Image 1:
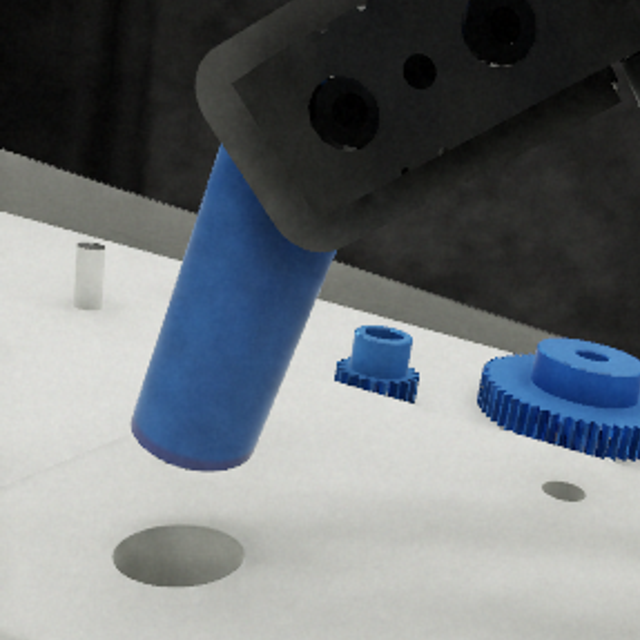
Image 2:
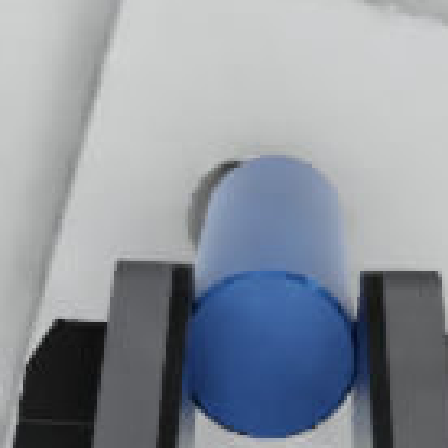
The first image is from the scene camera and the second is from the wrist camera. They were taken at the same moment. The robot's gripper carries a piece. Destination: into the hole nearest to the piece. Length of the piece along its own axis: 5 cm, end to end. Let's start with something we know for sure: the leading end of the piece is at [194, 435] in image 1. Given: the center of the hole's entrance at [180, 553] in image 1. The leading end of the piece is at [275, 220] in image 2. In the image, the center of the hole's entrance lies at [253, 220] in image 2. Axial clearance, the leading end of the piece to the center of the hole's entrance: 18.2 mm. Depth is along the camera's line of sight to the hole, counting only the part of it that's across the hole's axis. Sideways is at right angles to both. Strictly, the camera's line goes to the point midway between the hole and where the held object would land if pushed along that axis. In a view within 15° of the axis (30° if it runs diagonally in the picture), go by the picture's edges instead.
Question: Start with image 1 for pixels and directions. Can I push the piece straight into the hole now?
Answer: No. Tilt the piece's tail end 11 deg left and 13 deg to the far side, pivoting on its leading end. Then guide it straight in.
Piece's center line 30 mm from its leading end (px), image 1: [264, 247]
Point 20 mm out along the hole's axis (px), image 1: [193, 424]
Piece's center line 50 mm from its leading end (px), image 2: [270, 357]
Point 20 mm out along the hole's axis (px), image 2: [275, 218]
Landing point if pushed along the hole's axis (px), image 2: [255, 222]
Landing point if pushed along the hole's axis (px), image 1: [182, 552]
